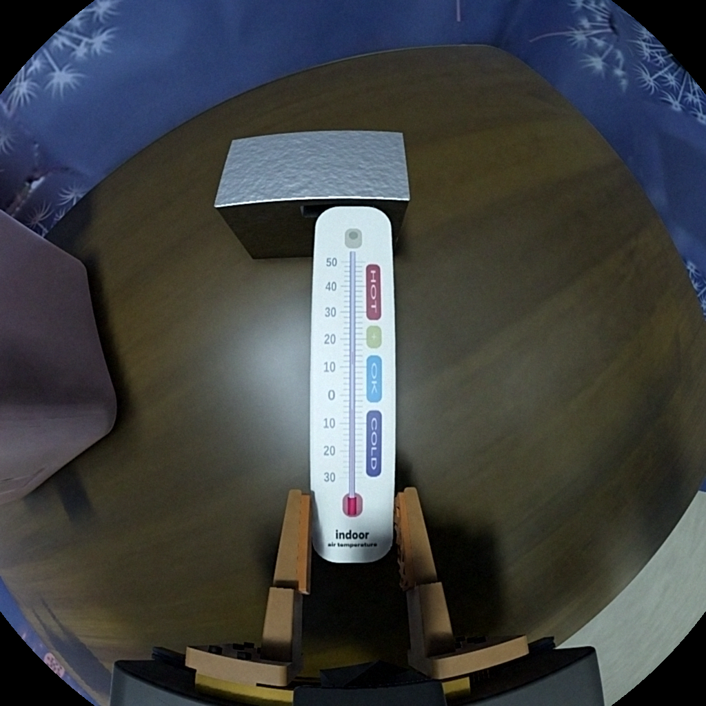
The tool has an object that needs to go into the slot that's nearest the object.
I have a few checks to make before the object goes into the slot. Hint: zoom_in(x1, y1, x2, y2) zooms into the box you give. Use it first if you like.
zoom_in(180, 150, 530, 500)
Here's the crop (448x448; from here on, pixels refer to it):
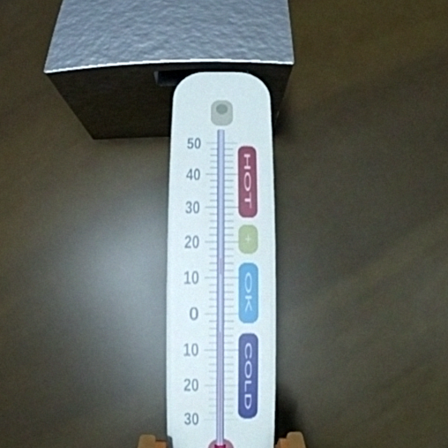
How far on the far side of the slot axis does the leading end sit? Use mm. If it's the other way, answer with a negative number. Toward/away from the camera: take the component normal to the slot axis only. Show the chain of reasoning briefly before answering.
Leading end at [221, 77], slot at [201, 77]
Gap along the axis ≈ 2.8 mm
Pushed straight in, it lands at [221, 71]
Its miss has a component of 6.4 px nearer to the camera
Scale that way ≈ 1.6 px/mm
Offset = 6.4 / 1.6 = 4.0 mm
=> -4.0
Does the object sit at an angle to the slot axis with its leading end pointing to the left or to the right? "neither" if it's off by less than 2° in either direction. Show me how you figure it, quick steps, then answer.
Leading end at [221, 77]
50 mm back along its center line: [221, 222]
If it were straight, that would be at [220, 222]
The difference has a component of 0.8 px to the right
At about 3.4 px/mm, that's 0.8 / 3.4 = 0.2 mm
Its back end leans asin(0.2 / 50) = 0° that way
=> neither
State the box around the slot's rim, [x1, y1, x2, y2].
[154, 68, 248, 86]
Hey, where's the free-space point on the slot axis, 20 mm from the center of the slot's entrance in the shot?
[199, 127]
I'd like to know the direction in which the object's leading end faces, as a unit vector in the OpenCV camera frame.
[0.00, -0.99, 0.12]
